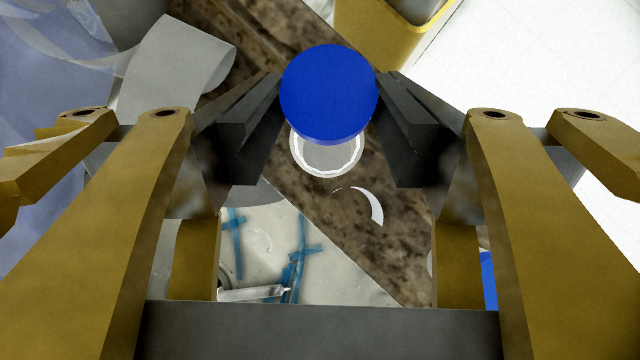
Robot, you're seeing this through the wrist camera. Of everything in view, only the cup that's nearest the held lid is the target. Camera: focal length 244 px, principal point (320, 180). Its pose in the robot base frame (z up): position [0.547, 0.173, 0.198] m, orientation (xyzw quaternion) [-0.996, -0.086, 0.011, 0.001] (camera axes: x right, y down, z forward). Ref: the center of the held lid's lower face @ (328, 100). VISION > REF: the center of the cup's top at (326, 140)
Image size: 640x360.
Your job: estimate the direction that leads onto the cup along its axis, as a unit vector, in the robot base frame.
[0.00, 0.00, -1.00]
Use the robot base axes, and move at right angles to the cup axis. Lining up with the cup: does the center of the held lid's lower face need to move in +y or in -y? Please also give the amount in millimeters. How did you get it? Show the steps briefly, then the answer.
Move right ≈ -0.6 mm, along [0.99, 0.17, 0.00]
Move down in the image ≈ 16.2 mm, along [0.17, -0.99, 0.00]
y: -0.6 × 0.17 + 16.2 × -0.99 = -16.1 mm
Answer: -y, 16.1 mm
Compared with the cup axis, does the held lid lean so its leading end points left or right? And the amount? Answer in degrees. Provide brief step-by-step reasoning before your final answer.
Leading end at (328, 100)
10 mm back along its center line: (328, 91)
If it were straight, that would be at (328, 92)
The difference has a component of 0.3 px left
At about 2.2 px/mm, that's 0.3 / 2.2 = 0.1 mm
Its rear end leans asin(0.1 / 10) = 1° that way, so its leading end points right
Answer: Right, 1 degree
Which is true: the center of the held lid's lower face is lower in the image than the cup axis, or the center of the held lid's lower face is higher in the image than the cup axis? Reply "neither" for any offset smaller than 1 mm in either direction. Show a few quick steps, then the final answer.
Leading end at (328, 100), cup at (326, 140)
Gap along the axis ≈ 23.2 mm
Pushed straight on, it lands at (327, 113)
Its miss has a component of 27.5 px up in the image
Scale that way ≈ 1.69 px/mm
Offset = 27.5 / 1.69 = 16.3 mm
Answer: Higher
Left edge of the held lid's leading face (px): (282, 100)
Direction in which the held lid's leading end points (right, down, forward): [0.03, 0.08, 1.00]
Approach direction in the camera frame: [0.02, 0.00, 1.00]
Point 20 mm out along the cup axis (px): (327, 134)
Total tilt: 4 degrees
